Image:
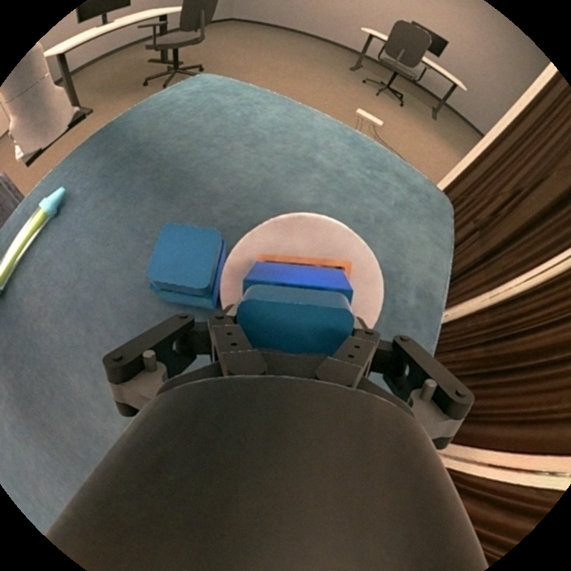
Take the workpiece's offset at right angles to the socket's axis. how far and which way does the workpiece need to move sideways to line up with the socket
4 mm right
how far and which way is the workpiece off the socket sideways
4 mm left
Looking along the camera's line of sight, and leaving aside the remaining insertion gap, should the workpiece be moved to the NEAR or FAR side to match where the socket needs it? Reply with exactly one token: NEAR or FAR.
FAR
